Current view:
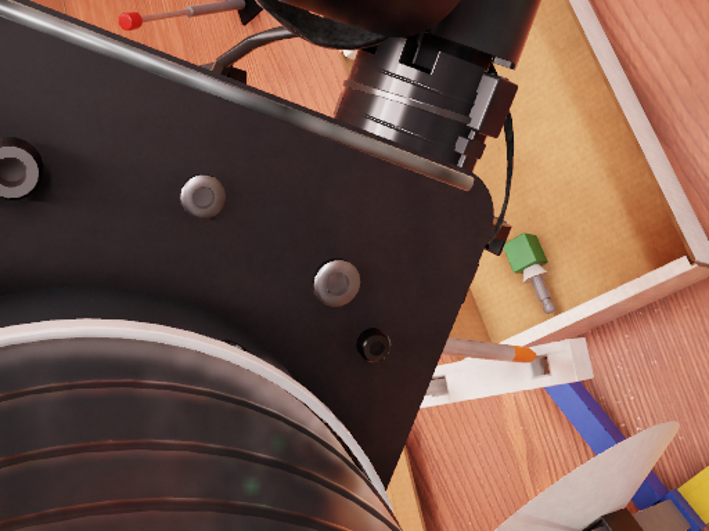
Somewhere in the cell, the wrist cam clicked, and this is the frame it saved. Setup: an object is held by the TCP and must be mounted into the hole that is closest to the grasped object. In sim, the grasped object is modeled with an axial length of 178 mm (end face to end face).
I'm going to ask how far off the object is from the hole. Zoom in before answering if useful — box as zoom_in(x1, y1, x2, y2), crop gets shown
zoom_in(450, 300, 590, 440)
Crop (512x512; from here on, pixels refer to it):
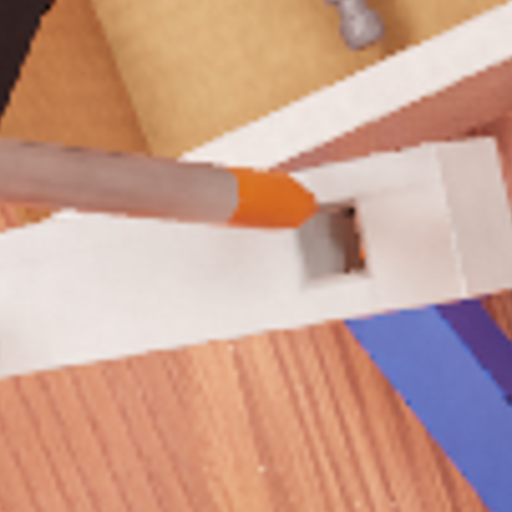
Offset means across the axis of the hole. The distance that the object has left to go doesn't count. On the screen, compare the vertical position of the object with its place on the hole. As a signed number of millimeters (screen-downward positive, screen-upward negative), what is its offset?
-3.7 mm
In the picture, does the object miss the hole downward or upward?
It misses upward in the picture.
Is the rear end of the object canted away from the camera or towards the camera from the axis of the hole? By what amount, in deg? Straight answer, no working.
Away, 8 degrees
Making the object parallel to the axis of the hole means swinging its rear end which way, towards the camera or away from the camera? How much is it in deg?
Towards, 8 degrees
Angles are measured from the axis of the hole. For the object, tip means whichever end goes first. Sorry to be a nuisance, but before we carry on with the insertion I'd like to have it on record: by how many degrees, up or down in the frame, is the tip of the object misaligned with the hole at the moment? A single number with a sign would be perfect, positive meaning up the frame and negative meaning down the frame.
-6°
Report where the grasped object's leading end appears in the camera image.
(307, 205)
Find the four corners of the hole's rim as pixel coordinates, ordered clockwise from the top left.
(288, 216), (352, 203), (366, 273), (303, 285)
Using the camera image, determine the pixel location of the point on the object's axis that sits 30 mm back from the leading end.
(101, 182)
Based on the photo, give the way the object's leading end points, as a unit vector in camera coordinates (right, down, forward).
[0.71, 0.14, 0.69]
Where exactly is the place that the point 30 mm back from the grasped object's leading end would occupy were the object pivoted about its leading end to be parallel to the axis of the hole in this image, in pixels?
(146, 216)
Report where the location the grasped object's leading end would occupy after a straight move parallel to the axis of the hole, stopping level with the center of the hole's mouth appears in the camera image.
(328, 203)
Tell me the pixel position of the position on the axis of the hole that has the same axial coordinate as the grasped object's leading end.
(306, 246)
